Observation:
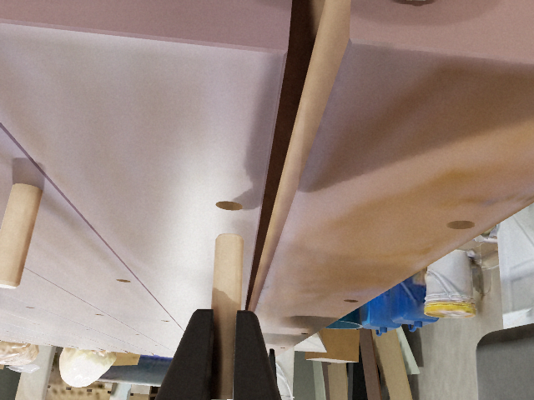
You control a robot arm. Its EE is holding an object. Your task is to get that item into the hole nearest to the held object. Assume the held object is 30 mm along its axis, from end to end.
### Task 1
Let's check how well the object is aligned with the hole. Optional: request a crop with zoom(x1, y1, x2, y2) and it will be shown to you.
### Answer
zoom(110, 150, 340, 380)
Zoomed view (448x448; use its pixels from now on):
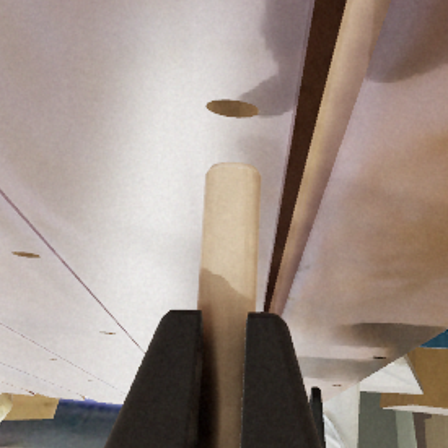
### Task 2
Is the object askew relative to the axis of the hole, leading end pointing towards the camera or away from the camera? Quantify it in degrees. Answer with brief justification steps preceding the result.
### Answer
If it were straight, the object would be seen about 74° from end-on
It's seen about 73° from end-on
Its back end leans 74 - 73 = 1° towards the camera, so its leading end points away from the camera
Final answer: Away, 1°
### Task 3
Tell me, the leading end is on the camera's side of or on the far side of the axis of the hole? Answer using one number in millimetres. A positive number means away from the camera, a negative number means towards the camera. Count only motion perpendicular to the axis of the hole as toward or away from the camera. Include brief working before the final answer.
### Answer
Leading end at (233, 168), hole at (232, 108)
Gap along the axis ≈ 5.4 mm
Pushed straight in, it lands at (239, 118)
Its miss has a component of 9.1 px away from the camera
Scale that way ≈ 3.15 px/mm
Offset = 9.1 / 3.15 = 2.9 mm
Final answer: 2.9
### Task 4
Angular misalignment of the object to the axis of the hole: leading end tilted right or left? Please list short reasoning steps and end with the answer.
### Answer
Leading end at (233, 168)
20 mm back along its center line: (223, 372)
If it were straight, that would be at (210, 371)
The difference has a component of 13.3 px right
At about 10.63 px/mm, that's 13.3 / 10.63 = 1.3 mm
Its back end leans asin(1.3 / 20) = 4° that way, so its leading end points left
Final answer: Left
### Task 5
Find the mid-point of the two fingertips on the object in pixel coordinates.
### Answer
(224, 342)
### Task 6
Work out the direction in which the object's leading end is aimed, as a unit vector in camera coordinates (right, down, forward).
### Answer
[0.02, -0.93, 0.36]
